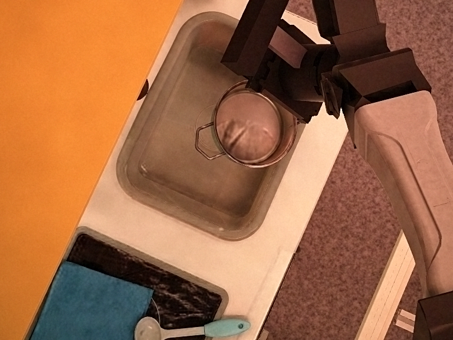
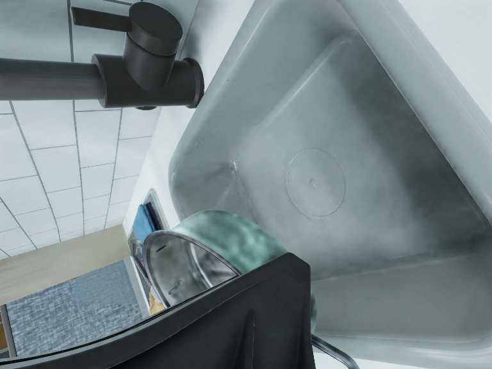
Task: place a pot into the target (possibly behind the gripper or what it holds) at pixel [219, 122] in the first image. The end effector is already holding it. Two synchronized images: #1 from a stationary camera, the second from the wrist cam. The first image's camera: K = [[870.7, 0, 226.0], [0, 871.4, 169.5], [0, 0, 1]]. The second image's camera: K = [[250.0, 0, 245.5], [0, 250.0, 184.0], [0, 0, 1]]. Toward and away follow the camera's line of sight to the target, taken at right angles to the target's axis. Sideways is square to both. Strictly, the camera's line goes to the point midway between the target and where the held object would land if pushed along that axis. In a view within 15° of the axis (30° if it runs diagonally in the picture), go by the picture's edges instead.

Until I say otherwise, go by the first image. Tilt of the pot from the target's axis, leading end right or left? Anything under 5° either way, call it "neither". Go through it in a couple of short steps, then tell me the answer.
Leading end at (247, 126)
30 mm back along its center line: (255, 123)
If it were straight, that would be at (248, 122)
The difference has a component of 8.0 px right
At about 0.9 px/mm, that's 8.0 / 0.9 = 8.9 mm
Its rear end leans asin(8.9 / 30) = 17° that way, so its leading end points left
Answer: Left

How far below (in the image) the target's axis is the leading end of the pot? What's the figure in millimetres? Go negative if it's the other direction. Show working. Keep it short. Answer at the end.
Leading end at (247, 126), target at (219, 122)
Gap along the axis ≈ 23.5 mm
Pushed straight in, it lands at (246, 130)
Its miss has a component of 7.3 px down in the image
Scale that way ≈ 0.85 px/mm
Offset = 7.3 / 0.85 = 8.6 mm
Answer: 8.6

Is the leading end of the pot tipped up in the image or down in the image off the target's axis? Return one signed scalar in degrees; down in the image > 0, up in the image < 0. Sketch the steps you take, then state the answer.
Leading end at (247, 126)
30 mm back along its center line: (255, 123)
If it were straight, that would be at (248, 122)
The difference has a component of 0.9 px down in the image
At about 0.89 px/mm, that's 0.9 / 0.89 = 1.0 mm
Its rear end leans asin(1.0 / 30) = 2° that way, so its leading end points up in the image
Answer: -2

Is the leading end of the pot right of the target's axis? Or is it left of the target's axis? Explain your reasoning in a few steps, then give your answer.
Leading end at (247, 126), target at (219, 122)
Gap along the axis ≈ 23.5 mm
Pushed straight in, it lands at (246, 130)
Its miss has a component of 26.4 px right
Scale that way ≈ 0.86 px/mm
Offset = 26.4 / 0.86 = 30.7 mm
Answer: Right

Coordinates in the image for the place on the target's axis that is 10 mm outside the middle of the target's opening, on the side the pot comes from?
(220, 121)

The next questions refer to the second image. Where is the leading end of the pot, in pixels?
(244, 273)

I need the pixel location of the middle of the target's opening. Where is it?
(247, 214)

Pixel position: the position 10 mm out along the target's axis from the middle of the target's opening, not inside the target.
(236, 219)

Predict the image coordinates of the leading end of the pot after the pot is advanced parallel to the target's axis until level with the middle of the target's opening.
(272, 257)

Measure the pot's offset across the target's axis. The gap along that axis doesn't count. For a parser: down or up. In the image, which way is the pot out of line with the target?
down

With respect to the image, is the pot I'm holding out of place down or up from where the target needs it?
down

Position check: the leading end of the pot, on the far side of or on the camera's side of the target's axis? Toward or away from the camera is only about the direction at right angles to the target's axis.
Camera's side

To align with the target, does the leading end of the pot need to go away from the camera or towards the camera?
Away
